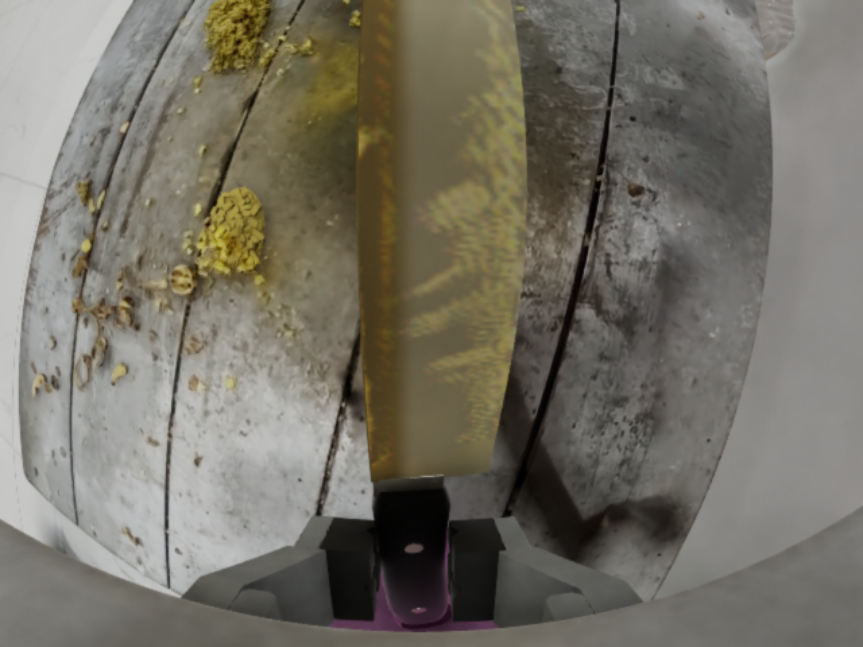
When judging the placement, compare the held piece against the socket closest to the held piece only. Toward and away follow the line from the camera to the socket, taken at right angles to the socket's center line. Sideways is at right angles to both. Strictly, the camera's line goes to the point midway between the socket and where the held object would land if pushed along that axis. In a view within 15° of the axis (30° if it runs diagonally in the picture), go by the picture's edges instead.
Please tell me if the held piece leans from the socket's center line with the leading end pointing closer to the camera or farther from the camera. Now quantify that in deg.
0.3° closer

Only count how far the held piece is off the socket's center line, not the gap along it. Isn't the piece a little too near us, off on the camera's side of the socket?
Yes
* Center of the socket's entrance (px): (423, 610)
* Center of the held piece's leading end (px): (418, 612)
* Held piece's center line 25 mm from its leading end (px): (417, 585)
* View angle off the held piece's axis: 18.8°
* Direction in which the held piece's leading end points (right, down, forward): [-0.01, 0.87, 0.49]
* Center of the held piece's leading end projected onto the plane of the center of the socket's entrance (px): (421, 616)
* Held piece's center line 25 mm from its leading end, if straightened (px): (405, 592)
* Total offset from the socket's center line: 2 mm
